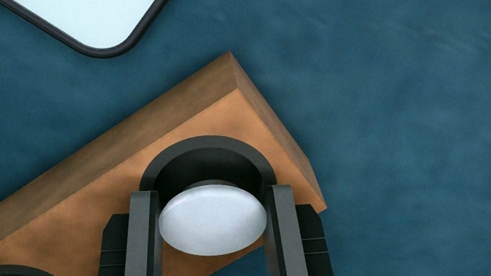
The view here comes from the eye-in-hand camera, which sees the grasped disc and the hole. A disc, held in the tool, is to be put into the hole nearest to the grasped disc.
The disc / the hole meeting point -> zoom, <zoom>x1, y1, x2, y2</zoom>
<zoom>100, 66, 310, 276</zoom>
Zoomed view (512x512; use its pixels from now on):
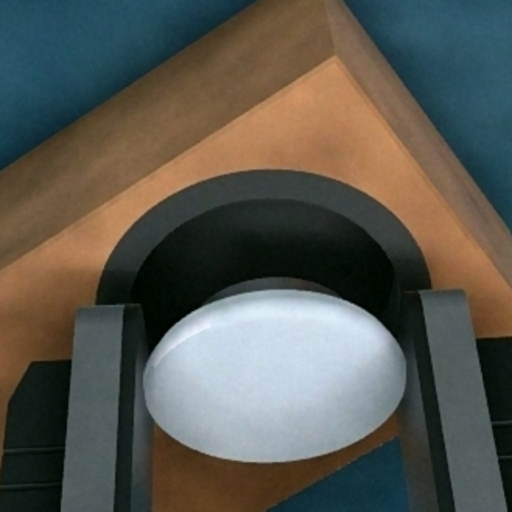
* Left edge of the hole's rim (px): [129, 327]
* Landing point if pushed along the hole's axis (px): [270, 303]
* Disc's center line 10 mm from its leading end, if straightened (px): [277, 385]
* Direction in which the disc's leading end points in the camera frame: [-0.09, -0.72, 0.69]
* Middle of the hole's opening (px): [266, 314]
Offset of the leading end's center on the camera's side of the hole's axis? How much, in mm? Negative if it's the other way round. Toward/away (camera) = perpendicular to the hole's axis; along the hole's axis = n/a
1.6
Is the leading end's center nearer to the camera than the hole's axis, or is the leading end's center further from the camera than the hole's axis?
Nearer
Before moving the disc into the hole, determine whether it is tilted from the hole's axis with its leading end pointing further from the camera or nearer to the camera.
Nearer
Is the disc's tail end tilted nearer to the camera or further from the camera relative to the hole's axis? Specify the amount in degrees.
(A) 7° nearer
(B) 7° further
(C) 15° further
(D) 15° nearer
C
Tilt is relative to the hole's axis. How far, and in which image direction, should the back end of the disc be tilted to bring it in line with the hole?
2° to the right
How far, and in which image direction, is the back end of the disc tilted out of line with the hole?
2° to the left
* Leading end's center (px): [272, 330]
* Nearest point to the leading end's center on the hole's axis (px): [268, 341]
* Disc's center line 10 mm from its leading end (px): [276, 402]
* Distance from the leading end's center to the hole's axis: 1.7 mm
